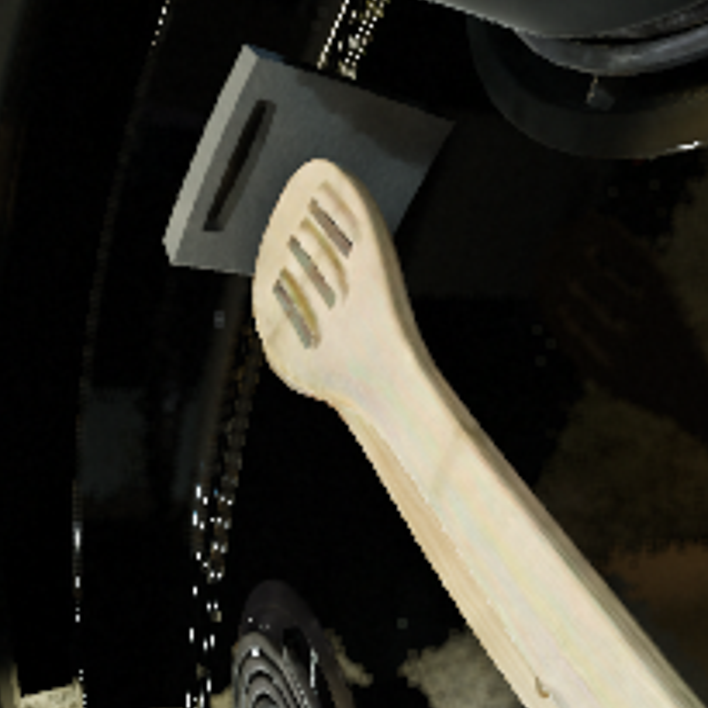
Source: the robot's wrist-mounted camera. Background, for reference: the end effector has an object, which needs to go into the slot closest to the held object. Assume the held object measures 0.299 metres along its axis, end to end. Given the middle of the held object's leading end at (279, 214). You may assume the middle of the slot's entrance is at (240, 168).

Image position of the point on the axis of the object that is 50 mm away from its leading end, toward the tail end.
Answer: (319, 278)

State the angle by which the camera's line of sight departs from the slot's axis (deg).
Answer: 23°

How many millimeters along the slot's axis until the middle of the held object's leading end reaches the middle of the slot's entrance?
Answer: Unclear at this size: about 3 to 33 mm. A closer look would help.

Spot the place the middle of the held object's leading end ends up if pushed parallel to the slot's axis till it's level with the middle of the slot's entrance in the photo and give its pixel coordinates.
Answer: (270, 200)

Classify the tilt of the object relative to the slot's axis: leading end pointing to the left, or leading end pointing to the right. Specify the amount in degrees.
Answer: Right, 1°

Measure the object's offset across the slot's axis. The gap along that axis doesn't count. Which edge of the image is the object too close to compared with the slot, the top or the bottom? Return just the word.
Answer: bottom

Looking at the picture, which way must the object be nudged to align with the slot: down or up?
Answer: Up
